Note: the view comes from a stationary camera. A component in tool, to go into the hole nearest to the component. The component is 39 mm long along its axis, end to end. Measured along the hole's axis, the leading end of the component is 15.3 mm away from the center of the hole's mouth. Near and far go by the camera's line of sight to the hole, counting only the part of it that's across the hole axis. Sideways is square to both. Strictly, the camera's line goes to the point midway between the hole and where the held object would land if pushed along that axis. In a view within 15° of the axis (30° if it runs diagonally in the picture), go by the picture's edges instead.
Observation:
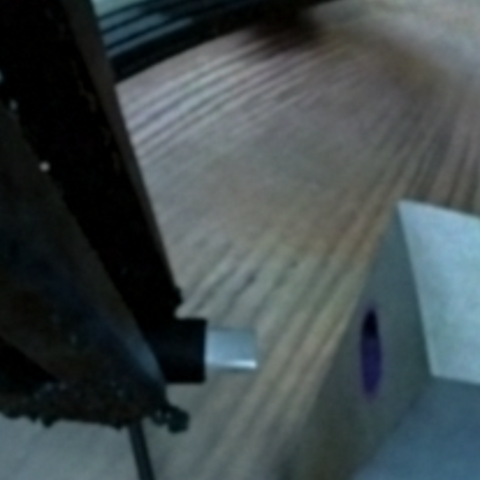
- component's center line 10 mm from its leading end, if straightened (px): (192, 346)
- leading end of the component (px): (256, 350)
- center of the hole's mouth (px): (370, 350)

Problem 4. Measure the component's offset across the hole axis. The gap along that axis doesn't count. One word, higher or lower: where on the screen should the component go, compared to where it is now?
higher

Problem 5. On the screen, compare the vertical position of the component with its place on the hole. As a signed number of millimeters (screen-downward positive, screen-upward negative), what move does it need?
-1.9 mm

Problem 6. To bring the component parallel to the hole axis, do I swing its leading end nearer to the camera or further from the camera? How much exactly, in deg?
4° further
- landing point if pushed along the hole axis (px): (352, 360)

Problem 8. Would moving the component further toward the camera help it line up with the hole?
Yes
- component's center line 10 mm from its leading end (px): (192, 350)
